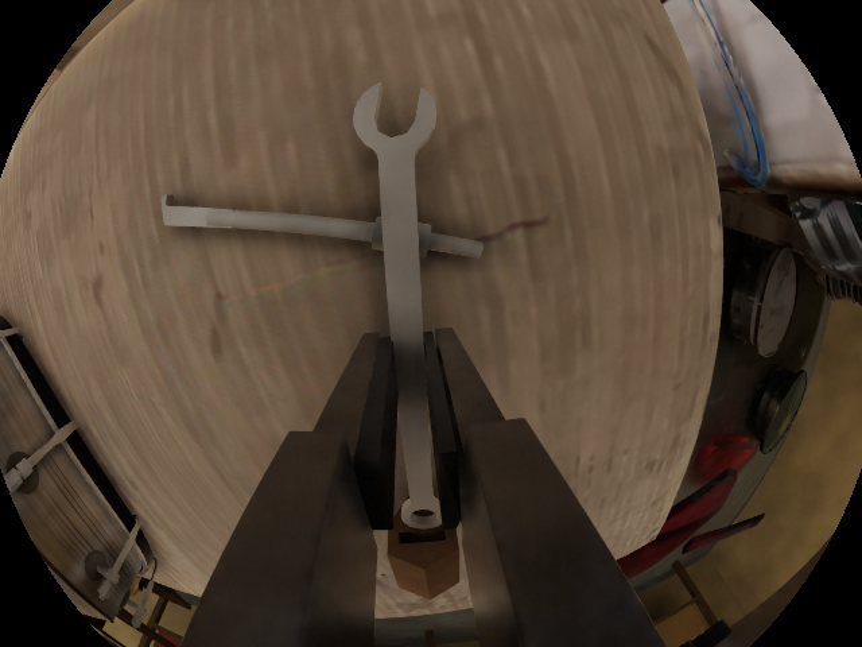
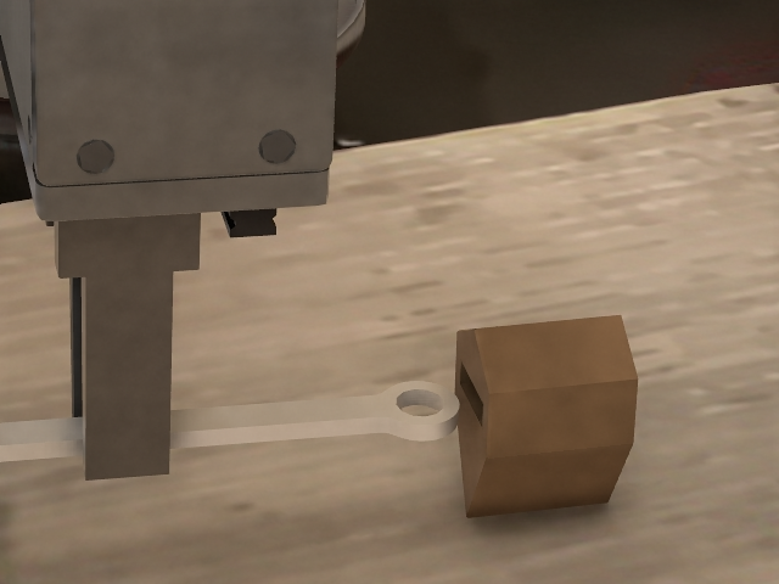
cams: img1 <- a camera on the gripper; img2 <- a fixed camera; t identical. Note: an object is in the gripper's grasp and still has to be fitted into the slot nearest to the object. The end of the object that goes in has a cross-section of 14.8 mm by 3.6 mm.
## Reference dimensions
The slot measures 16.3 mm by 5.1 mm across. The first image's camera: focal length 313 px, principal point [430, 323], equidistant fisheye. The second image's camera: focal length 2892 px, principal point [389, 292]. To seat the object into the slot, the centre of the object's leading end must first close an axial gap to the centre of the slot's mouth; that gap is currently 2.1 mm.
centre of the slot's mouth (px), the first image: [421, 536]
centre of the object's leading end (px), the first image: [424, 525]
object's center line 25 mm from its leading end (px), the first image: [419, 479]
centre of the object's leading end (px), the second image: [457, 407]
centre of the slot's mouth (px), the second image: [471, 393]
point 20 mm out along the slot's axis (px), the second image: [367, 404]
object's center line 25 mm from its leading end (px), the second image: [327, 417]
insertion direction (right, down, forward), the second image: [0.97, -0.09, 0.21]
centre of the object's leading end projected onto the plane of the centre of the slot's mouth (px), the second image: [468, 406]
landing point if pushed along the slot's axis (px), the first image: [425, 528]
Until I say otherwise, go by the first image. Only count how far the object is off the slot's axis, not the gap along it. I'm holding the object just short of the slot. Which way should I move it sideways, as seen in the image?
Left.
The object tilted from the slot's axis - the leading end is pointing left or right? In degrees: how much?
left, 1°
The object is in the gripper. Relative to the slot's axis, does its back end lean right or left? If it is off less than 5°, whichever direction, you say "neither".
neither
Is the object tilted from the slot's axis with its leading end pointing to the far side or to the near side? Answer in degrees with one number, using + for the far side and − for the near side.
1
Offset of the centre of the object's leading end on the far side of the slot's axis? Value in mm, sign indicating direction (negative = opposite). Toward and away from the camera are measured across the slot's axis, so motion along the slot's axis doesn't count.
4
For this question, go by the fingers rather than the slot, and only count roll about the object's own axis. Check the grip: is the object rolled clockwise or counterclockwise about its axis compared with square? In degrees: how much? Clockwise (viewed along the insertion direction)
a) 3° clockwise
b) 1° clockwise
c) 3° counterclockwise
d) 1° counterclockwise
a
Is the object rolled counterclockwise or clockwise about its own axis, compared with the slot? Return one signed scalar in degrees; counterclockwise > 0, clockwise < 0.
-4
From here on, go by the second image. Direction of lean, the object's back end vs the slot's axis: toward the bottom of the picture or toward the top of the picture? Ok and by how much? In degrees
up, 1°
